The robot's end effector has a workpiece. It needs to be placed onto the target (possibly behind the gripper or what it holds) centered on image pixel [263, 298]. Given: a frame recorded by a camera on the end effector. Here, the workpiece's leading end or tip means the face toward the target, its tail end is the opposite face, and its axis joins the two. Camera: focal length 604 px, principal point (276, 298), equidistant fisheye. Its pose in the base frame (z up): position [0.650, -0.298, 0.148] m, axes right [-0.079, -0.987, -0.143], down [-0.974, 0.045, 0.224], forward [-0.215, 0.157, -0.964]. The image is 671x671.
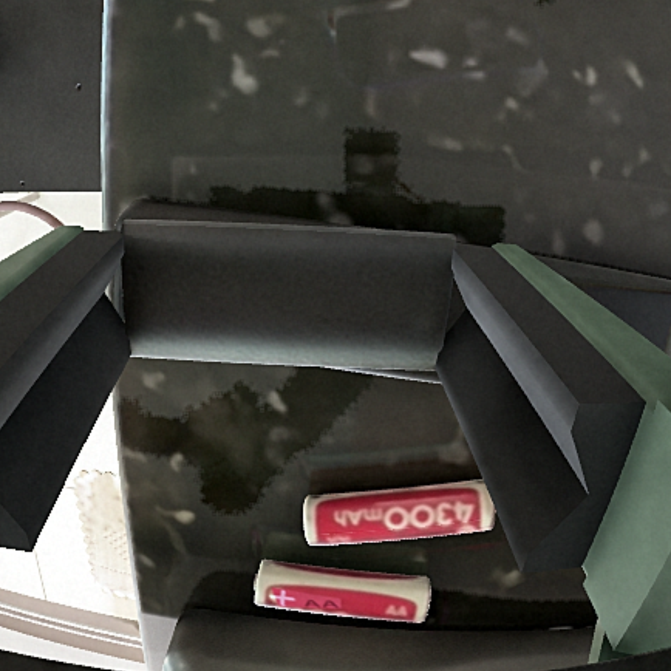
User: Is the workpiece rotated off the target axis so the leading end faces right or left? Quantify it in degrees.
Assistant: left, 7°

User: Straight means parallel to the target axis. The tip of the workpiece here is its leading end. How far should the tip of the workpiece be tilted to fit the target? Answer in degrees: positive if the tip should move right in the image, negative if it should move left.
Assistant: +7°

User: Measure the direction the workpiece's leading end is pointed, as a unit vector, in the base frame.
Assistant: [0.16, 0.10, -0.98]

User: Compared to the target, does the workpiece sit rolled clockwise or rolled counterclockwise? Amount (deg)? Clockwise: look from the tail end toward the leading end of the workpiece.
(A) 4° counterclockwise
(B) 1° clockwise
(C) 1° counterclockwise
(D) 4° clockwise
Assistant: A

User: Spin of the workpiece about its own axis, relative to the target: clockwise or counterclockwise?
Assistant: counterclockwise

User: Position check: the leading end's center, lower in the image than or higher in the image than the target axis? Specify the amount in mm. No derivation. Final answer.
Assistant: higher, 9.0 mm

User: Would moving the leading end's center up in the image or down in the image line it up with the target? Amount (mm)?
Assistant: down, 9.0 mm

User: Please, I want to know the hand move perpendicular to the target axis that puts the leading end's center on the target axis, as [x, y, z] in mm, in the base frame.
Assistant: [-8.1, 10.7, 0.0]

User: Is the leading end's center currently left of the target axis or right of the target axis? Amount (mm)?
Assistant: right, 10.0 mm

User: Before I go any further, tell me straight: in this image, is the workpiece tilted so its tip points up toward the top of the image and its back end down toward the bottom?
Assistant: Yes

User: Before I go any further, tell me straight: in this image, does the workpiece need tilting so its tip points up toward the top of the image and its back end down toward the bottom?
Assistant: No

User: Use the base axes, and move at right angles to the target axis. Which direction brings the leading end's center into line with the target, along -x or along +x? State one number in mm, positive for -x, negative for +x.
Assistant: 8.1

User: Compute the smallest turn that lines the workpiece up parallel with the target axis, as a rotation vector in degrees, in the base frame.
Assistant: [-6, 9, 0]

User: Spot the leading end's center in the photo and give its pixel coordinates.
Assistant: (286, 296)

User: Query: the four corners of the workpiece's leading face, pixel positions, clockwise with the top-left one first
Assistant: (125, 219), (453, 233), (434, 367), (132, 353)

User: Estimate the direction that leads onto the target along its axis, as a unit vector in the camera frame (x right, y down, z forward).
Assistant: [0.14, -0.22, 0.96]

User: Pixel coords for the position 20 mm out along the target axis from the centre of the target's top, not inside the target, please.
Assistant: (246, 320)

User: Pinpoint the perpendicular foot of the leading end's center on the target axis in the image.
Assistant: (227, 345)

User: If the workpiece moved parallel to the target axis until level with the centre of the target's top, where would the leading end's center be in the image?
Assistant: (307, 260)

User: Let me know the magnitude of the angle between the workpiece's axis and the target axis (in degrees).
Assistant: 11°
